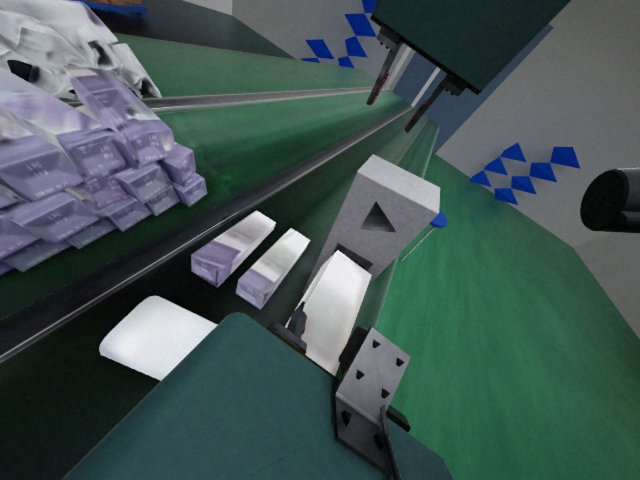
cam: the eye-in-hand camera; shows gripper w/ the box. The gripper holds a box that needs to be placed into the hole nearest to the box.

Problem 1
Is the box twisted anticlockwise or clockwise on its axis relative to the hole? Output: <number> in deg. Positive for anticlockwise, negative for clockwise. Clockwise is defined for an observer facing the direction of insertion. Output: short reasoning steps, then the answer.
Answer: Across its leading end, its midline runs from (329, 258) to (361, 281)
Matched to the hole, that would run from (328, 259) to (363, 280)
So it's rolled about 11° clockwise
=> -11

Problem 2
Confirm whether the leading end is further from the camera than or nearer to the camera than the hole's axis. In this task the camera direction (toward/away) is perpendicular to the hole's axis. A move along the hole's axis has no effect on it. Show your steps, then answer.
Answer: Leading end at (345, 269), hole at (348, 263)
Gap along the axis ≈ 14.7 mm
Pushed straight in, it lands at (349, 261)
Its miss has a component of 1.7 px nearer to the camera
Scale that way ≈ 0.51 px/mm
Offset = 1.7 / 0.51 = 3.3 mm
=> Nearer

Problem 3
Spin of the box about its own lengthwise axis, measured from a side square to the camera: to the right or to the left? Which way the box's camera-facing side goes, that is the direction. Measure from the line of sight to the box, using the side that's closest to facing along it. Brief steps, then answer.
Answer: Across its leading end, its midline runs from (329, 258) to (361, 281)
Square to the camera, that would run from (327, 260) to (363, 279)
So it's rolled about 16° to the right
=> Right

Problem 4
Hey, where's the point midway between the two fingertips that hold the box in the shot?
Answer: (323, 327)

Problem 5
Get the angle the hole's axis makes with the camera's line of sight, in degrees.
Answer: 49°

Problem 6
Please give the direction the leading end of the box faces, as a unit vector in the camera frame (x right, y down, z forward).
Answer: [0.45, -0.63, 0.63]

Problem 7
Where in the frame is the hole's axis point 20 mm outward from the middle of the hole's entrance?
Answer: (342, 274)

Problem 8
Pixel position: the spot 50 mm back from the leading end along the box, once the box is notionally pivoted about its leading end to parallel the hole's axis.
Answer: (328, 302)
